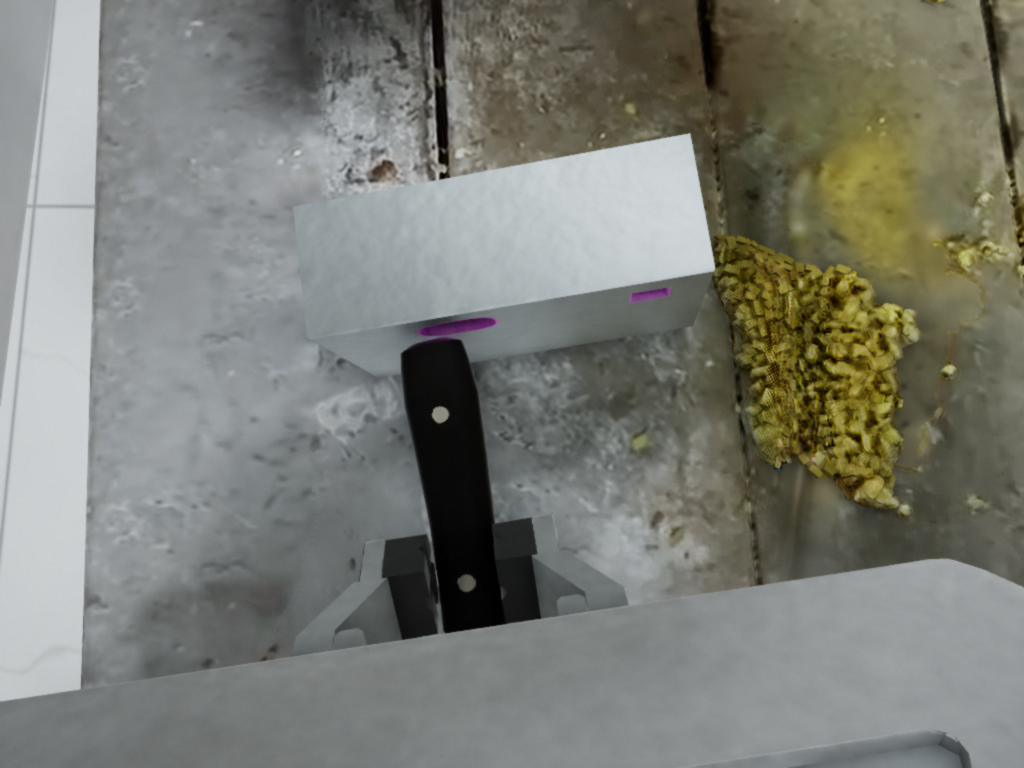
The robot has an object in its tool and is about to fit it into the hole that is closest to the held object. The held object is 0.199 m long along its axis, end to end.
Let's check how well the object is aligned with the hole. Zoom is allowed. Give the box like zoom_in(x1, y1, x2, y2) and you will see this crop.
zoom_in(280, 250, 600, 570)
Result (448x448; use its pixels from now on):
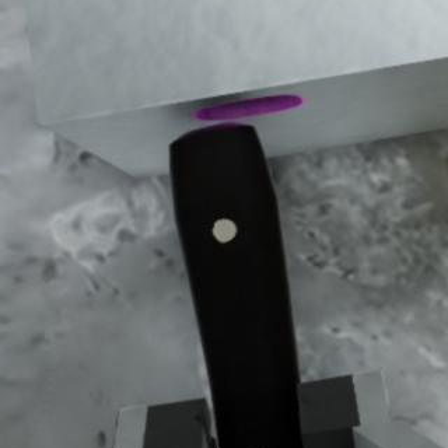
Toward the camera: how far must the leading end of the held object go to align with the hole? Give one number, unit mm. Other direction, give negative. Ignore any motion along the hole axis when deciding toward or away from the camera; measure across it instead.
0
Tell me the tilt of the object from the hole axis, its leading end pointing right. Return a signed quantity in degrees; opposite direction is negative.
0
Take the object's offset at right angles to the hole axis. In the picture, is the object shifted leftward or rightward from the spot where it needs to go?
It's shifted leftward.
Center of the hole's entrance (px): [248, 108]
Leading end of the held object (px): [214, 126]
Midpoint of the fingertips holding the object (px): [257, 417]
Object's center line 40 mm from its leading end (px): [246, 350]
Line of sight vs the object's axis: 78°
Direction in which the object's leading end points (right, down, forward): [-0.15, -0.98, 0.14]
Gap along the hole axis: 3 mm
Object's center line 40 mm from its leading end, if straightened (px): [244, 350]
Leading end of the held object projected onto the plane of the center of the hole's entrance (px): [213, 113]
